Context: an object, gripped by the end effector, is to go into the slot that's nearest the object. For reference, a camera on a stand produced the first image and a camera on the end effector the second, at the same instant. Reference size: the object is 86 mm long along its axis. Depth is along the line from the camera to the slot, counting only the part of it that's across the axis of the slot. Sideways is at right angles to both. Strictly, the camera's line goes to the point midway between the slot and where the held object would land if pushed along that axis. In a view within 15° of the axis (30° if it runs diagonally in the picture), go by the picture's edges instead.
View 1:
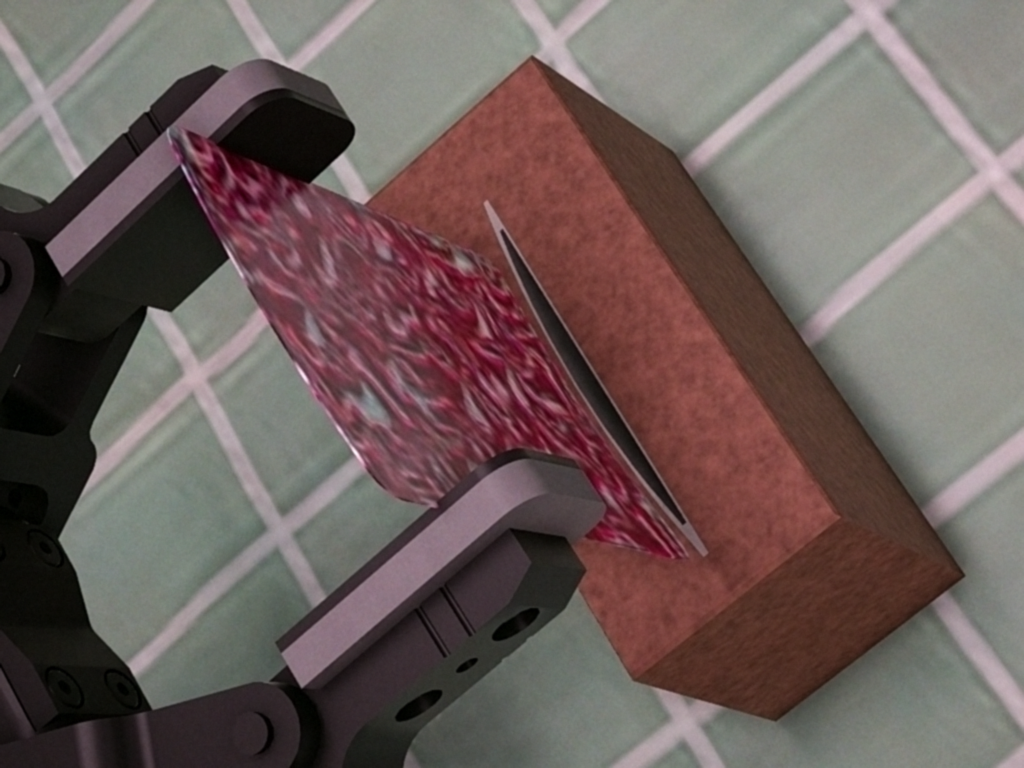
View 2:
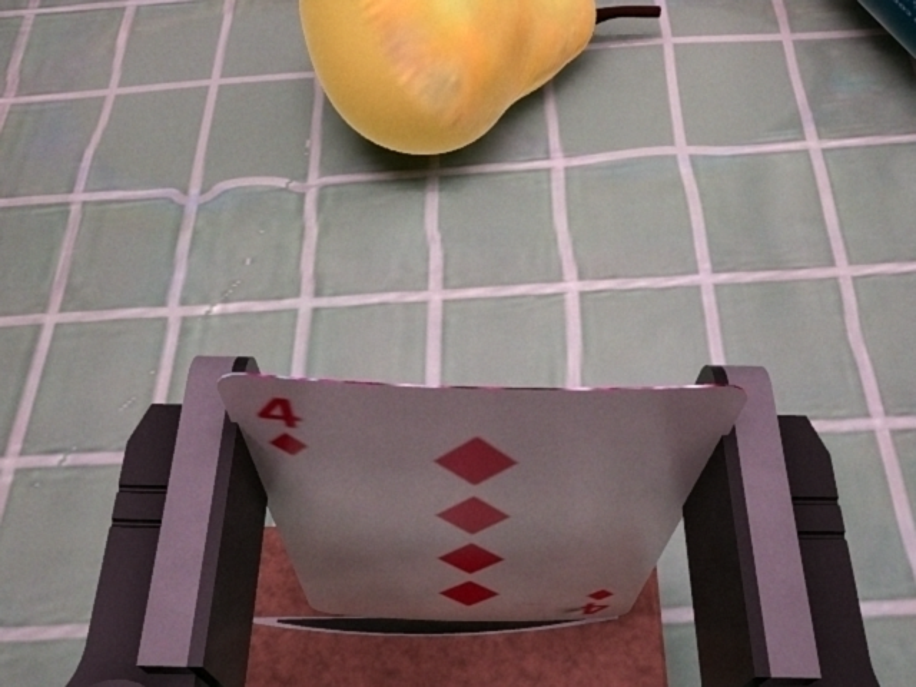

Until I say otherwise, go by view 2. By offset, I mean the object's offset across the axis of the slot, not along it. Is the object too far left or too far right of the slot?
right
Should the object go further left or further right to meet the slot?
left
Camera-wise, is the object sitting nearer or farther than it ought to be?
nearer
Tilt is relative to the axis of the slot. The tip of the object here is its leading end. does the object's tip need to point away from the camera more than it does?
no
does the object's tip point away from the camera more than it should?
yes
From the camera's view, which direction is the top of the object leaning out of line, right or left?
Right
